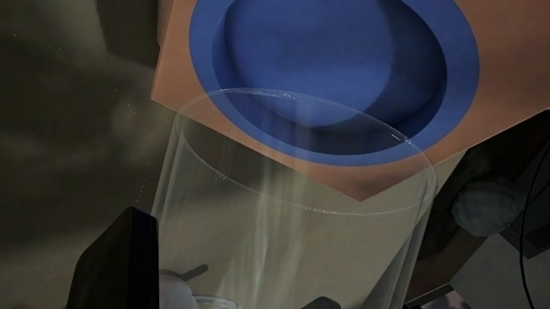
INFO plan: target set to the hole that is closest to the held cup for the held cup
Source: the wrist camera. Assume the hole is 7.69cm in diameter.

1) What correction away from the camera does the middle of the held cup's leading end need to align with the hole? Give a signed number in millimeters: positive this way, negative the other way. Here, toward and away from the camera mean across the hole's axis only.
-3.4

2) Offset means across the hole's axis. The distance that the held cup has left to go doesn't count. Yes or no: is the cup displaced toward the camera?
No

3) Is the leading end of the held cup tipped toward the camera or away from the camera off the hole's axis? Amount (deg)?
8° toward
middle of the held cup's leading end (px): (298, 166)
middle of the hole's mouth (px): (320, 86)
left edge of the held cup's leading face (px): (177, 133)
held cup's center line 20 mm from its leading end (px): (281, 231)
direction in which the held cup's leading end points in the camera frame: [0.26, -0.88, 0.40]
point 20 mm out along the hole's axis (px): (306, 132)
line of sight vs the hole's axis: 45°
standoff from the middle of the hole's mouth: 30.6 mm
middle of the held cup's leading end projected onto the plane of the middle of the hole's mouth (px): (319, 94)
